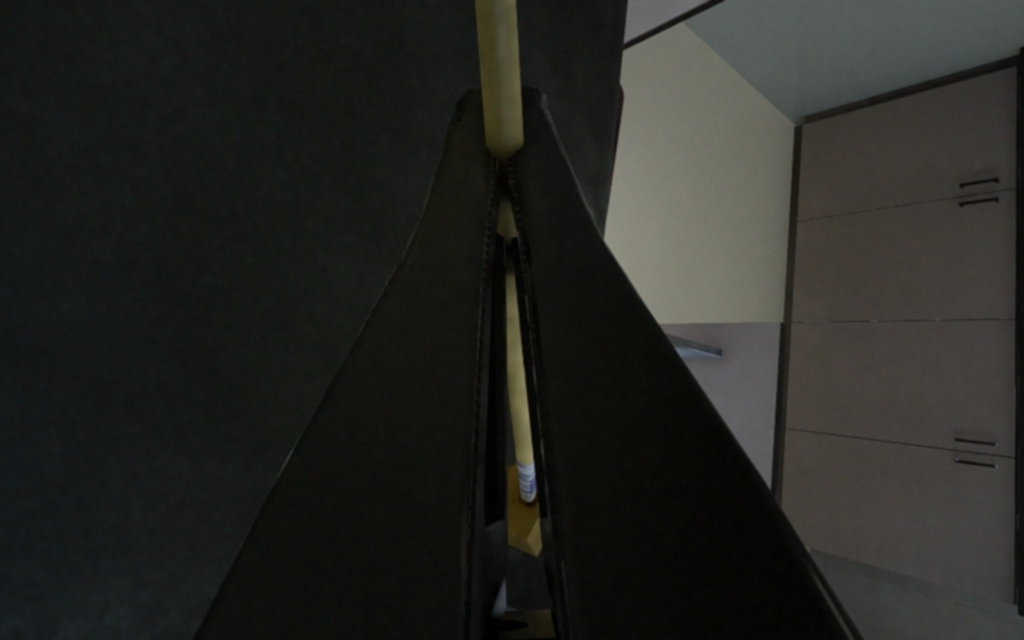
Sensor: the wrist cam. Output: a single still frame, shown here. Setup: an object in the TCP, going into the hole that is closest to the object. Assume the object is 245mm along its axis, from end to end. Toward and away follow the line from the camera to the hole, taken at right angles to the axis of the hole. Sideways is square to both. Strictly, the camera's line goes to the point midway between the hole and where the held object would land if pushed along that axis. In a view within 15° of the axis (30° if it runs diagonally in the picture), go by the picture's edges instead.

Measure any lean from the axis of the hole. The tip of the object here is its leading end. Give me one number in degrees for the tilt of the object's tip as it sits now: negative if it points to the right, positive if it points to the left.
+4°
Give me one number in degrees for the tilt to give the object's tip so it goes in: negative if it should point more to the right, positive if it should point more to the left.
-4°
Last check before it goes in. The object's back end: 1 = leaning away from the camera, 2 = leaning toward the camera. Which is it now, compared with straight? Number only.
2
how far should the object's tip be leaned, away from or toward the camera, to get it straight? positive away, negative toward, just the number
-6°
